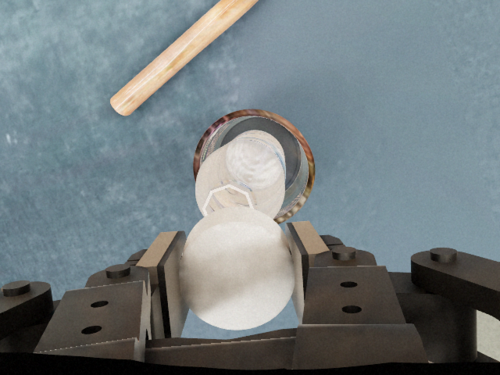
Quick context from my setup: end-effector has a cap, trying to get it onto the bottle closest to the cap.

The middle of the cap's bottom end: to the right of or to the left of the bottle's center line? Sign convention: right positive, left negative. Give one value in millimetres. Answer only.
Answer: 13.1

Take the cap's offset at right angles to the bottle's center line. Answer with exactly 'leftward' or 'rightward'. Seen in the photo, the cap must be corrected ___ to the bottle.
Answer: leftward

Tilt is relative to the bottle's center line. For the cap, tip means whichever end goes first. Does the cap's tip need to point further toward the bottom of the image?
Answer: Yes

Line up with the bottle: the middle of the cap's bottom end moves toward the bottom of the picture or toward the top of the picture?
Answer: down

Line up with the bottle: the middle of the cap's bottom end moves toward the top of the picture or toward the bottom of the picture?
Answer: down

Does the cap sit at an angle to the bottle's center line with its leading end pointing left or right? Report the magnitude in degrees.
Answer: left, 5 degrees

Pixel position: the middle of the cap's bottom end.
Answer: (237, 257)

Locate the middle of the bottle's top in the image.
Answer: (228, 210)

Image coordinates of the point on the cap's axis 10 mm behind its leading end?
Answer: (236, 272)

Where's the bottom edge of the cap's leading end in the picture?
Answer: (237, 306)

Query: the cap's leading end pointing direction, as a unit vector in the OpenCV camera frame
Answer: [-0.02, -0.25, 0.97]

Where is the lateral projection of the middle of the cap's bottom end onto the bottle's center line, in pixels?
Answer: (191, 277)

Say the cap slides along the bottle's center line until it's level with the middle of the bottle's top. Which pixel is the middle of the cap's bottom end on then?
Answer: (255, 198)

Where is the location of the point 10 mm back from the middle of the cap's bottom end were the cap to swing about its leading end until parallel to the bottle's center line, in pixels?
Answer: (233, 269)
